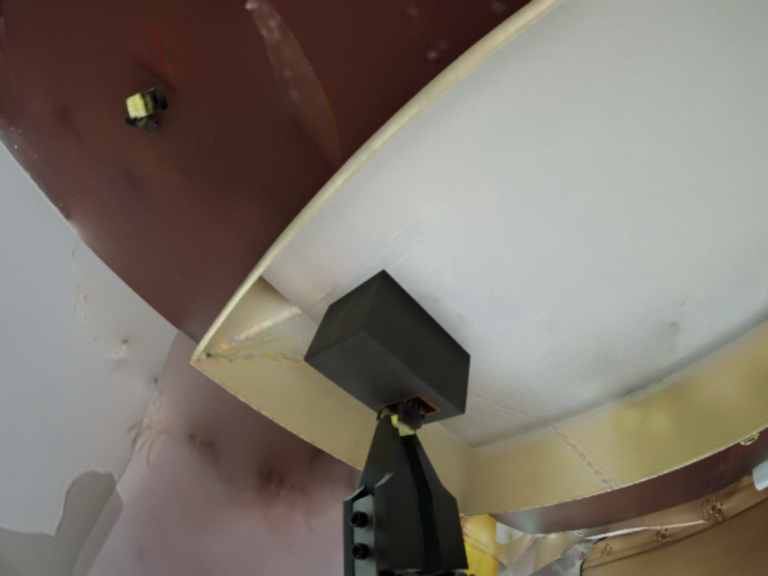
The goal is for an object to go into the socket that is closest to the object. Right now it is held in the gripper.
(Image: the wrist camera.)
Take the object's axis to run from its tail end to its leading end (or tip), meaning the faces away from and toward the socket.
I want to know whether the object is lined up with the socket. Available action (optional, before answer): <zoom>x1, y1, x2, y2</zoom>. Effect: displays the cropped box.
<zoom>330, 360, 440, 470</zoom>
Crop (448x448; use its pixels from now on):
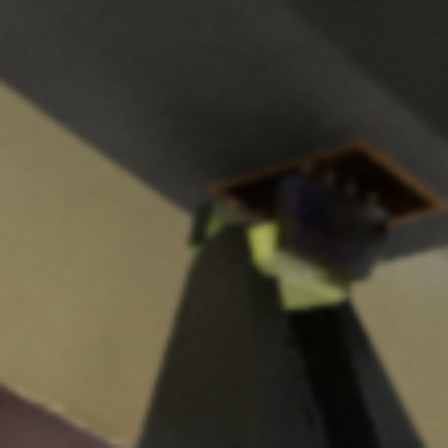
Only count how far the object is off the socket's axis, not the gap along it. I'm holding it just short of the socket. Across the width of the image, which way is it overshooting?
To the left.
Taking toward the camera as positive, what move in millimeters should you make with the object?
-2.3 mm
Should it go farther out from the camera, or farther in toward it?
Farther out from the camera, 2.3 mm.
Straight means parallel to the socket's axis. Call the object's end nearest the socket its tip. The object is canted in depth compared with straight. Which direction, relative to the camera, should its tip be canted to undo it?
Away from the camera
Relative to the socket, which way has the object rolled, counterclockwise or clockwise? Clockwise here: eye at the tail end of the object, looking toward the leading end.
counterclockwise
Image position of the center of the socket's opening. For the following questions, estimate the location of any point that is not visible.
(327, 198)
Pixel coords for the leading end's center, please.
(294, 192)
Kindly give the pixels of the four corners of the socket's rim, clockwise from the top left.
(221, 189), (358, 147), (437, 206), (300, 244)
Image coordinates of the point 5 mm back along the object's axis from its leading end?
(284, 241)
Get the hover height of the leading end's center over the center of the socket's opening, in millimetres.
1.4 mm
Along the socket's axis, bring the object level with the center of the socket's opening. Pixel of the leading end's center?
(297, 180)
